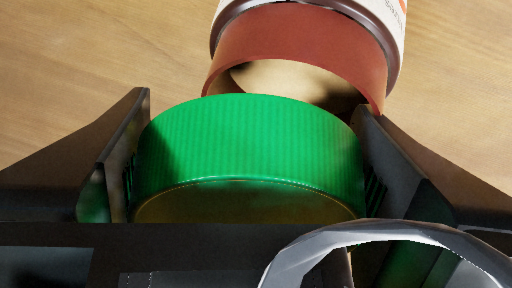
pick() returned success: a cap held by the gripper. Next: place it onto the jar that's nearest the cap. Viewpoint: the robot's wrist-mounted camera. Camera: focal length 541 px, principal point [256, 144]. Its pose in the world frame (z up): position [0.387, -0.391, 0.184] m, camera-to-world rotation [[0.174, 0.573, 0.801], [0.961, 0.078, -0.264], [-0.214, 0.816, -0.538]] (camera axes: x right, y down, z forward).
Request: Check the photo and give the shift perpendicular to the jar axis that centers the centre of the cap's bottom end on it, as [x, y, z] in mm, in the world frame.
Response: [2.5, 8.5, 0.0]
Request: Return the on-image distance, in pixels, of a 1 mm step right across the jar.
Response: 3.1
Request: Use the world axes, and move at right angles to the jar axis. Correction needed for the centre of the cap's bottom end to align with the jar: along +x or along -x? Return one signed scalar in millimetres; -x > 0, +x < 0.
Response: -2
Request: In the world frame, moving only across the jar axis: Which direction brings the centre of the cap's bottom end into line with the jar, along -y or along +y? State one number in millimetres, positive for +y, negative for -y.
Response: 8
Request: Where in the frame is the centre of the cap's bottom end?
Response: [249, 160]
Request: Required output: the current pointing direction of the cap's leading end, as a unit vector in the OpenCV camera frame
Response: [0.03, -0.84, 0.54]
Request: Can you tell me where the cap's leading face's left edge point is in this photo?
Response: [137, 151]
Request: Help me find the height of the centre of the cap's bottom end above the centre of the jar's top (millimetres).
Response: 19 mm
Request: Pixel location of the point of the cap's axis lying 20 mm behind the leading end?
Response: [247, 220]
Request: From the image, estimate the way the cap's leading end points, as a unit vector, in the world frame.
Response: [-0.05, -0.18, -0.98]
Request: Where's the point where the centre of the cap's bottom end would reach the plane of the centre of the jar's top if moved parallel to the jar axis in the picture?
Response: [262, 112]
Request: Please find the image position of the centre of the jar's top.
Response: [288, 118]
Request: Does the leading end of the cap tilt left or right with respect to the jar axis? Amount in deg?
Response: Left, 11°
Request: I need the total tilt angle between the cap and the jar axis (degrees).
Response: 11°
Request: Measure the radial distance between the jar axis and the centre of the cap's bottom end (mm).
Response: 9 mm
